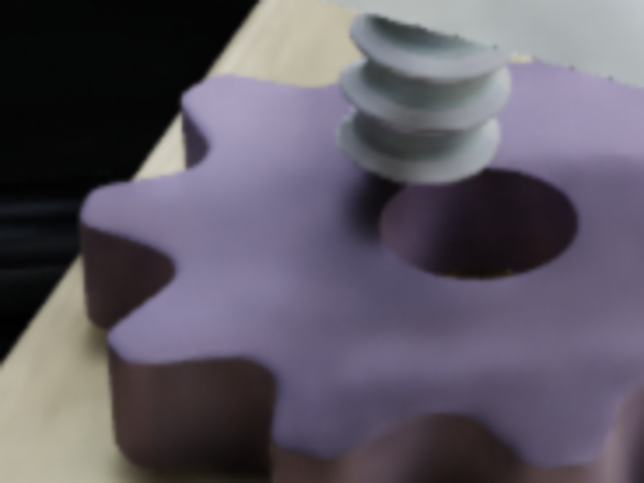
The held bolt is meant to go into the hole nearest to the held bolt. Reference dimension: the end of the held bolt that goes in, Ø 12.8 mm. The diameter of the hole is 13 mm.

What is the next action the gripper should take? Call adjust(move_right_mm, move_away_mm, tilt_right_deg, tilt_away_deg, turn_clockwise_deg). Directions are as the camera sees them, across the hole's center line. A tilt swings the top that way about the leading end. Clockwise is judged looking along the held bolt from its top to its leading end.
adjust(4.2, -3.2, -12, -2, 0)
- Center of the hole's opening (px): (478, 221)
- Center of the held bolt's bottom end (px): (414, 151)
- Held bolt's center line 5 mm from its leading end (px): (427, 87)
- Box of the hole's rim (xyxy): [382, 167, 575, 276]
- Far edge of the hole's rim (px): (476, 166)
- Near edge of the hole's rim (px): (481, 278)
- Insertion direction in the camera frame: [0.03, 0.90, 0.44]
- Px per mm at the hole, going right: 14.8
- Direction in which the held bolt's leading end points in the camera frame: [-0.17, 0.90, 0.40]
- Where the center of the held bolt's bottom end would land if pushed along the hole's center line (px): (415, 196)
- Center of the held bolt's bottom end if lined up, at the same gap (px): (477, 175)
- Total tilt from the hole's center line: 12.2 deg
